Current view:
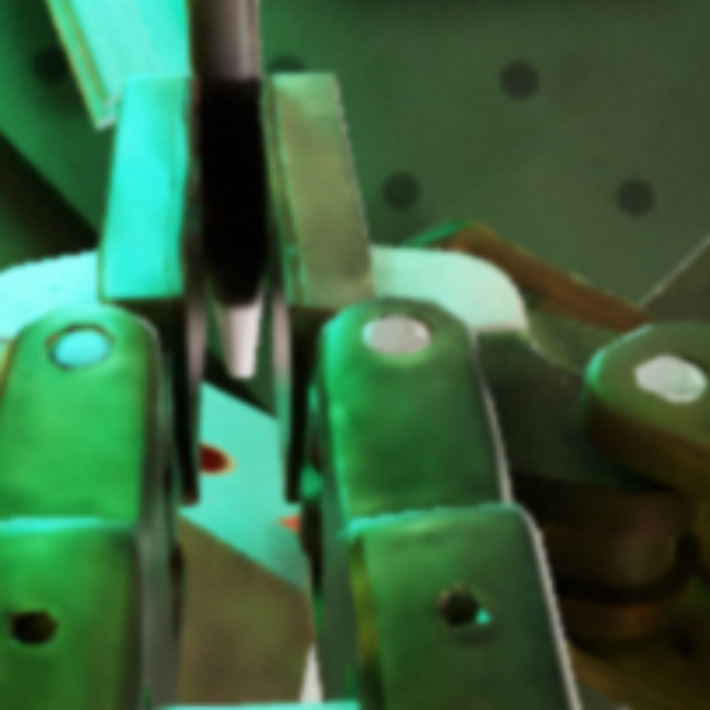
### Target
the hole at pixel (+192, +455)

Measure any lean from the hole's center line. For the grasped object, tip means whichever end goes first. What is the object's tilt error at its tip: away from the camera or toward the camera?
The tip is off by 5° away from the camera.
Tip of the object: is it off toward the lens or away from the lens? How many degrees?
Away from the lens, 5°
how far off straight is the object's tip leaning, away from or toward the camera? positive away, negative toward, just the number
+5°
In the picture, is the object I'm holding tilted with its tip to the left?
No
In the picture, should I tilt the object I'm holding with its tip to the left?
Yes
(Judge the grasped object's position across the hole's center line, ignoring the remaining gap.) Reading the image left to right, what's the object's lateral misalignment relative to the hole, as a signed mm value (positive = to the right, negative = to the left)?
+3.7 mm
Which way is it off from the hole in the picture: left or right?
Right
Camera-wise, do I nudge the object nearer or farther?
farther
